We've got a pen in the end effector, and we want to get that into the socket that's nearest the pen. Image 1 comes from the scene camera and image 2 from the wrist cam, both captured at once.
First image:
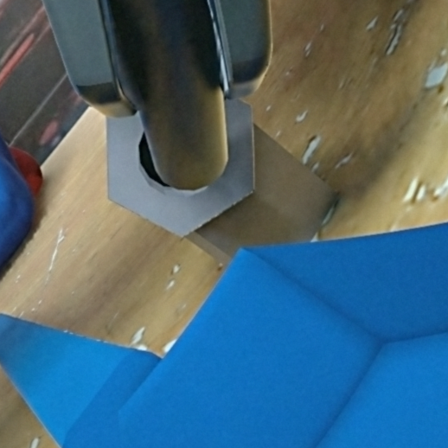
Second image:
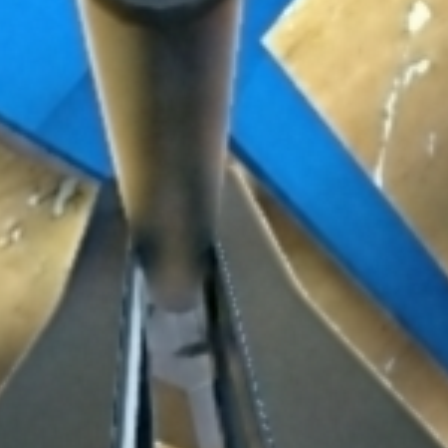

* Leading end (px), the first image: (191, 161)
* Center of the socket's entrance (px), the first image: (181, 153)
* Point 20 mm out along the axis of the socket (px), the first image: (191, 163)
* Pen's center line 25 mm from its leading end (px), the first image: (169, 47)
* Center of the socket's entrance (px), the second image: (191, 324)
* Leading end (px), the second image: (177, 281)
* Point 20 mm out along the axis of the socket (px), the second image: (173, 234)
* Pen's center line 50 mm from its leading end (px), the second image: (173, 209)
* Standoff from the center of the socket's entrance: 9.3 mm
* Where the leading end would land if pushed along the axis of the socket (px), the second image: (186, 321)
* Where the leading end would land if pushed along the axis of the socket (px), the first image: (187, 157)
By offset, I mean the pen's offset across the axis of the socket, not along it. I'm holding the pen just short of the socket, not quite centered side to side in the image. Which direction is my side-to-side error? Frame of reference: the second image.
Leftward.
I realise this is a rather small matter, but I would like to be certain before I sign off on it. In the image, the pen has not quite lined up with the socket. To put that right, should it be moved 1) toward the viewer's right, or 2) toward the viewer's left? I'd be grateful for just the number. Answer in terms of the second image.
1
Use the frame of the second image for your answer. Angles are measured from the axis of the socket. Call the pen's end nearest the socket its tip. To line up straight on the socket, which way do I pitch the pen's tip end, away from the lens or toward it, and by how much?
Toward the lens, 37°
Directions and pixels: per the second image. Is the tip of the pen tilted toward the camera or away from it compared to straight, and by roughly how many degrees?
Away from the camera, 37°
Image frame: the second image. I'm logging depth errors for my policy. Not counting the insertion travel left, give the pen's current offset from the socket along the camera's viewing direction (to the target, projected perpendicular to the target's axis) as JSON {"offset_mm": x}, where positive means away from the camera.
{"offset_mm": 0.9}
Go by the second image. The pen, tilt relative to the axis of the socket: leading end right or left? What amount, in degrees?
Left, 1 degree
